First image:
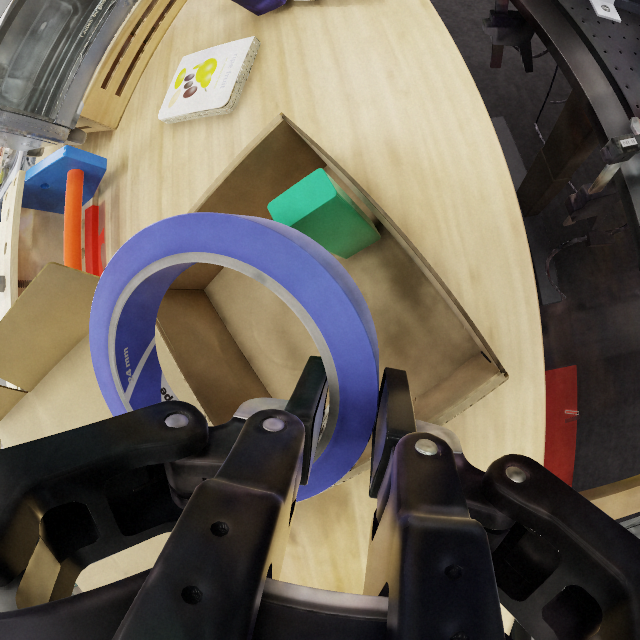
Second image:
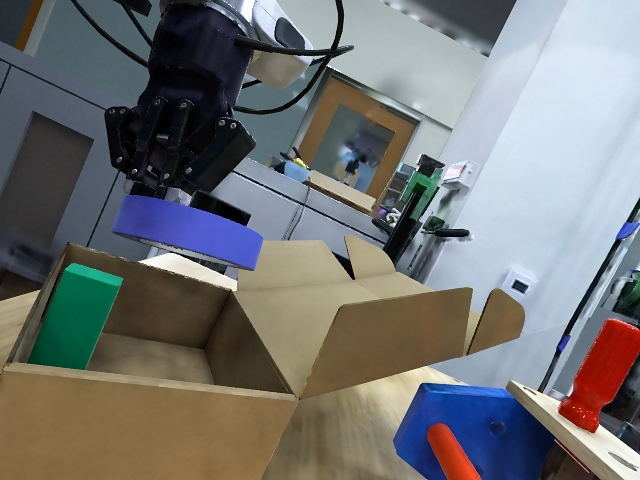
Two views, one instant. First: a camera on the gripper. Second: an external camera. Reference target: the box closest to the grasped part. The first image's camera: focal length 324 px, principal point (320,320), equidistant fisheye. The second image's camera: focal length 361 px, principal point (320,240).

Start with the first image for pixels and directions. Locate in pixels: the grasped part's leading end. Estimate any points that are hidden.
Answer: (237,357)

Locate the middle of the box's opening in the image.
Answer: (271,318)

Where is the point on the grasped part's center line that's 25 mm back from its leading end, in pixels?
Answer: (206,388)

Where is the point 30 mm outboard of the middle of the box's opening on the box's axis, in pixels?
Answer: (234,322)

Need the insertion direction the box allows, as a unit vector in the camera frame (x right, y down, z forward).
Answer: [0.37, -0.05, 0.93]

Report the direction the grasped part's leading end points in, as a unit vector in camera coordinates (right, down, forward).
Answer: [0.16, -0.27, 0.95]

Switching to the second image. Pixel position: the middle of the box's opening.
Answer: (166,311)

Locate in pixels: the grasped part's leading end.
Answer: (187,253)

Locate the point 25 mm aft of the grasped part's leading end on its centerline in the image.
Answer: (197,221)

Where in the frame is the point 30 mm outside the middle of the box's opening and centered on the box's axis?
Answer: (182,273)

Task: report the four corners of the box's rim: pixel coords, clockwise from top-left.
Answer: (66,246), (231,290), (295,394), (8,361)

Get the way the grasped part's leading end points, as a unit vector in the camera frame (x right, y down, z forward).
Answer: [-0.24, 0.95, -0.17]

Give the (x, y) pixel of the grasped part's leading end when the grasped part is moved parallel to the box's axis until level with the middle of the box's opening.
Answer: (166,302)

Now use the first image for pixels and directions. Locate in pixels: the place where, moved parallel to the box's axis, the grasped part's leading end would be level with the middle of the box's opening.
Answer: (287,345)

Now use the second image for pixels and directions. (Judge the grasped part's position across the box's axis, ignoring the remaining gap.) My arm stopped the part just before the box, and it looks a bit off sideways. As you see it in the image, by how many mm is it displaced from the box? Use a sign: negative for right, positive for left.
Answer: +2.7 mm

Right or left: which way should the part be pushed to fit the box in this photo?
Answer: It should be pushed to the right.

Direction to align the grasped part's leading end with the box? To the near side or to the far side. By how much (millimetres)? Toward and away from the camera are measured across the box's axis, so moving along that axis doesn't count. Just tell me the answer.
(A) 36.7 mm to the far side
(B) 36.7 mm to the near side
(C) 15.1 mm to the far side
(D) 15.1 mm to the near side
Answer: D

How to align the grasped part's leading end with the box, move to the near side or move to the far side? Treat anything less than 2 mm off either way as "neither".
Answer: near side

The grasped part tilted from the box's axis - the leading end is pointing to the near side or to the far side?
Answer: near side

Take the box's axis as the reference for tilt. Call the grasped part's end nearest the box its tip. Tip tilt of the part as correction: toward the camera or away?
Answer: As correction, the tip should be tilted 17° away from the camera.

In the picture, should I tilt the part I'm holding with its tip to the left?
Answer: Yes

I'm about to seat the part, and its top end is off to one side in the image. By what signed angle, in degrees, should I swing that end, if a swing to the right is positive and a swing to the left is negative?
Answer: 5°

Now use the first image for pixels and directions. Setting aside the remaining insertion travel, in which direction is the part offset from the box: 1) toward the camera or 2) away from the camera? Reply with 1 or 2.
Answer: 1

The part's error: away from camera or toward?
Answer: Toward the camera.
